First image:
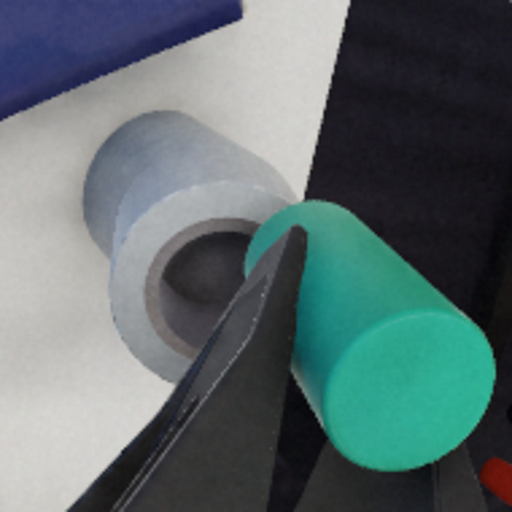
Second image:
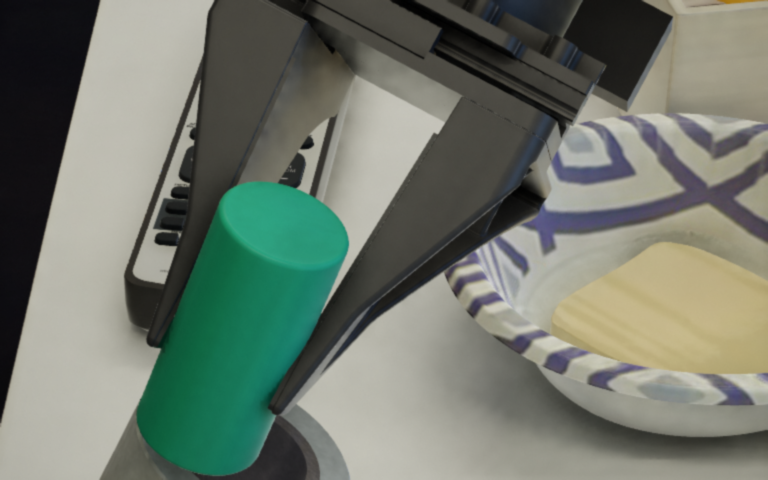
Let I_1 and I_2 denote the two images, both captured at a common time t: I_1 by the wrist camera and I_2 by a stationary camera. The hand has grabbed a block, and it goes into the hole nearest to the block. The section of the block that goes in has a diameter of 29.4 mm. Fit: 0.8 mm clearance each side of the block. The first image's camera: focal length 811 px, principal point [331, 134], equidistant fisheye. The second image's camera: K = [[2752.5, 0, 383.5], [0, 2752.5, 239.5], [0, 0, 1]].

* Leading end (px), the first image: [308, 262]
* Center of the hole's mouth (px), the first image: [224, 293]
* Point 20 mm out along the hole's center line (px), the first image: [233, 329]
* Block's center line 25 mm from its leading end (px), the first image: [343, 306]
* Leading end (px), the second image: [197, 432]
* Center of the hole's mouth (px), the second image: [245, 450]
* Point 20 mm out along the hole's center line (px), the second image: [279, 387]
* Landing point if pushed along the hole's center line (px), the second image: [179, 466]
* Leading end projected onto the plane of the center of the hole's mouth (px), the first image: [299, 246]

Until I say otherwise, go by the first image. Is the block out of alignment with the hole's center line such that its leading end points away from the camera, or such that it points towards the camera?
Towards

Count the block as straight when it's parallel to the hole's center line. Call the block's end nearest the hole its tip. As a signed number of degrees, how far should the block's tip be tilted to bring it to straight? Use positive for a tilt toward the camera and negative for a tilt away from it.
-2°

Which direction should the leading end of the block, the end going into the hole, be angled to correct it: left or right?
right

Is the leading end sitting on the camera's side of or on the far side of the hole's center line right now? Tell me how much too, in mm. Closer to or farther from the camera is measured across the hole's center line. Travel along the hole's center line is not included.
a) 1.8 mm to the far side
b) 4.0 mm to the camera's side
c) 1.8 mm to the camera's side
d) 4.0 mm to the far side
b

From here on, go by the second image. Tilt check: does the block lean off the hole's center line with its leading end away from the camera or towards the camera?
Away

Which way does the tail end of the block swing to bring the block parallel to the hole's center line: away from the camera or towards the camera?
Away
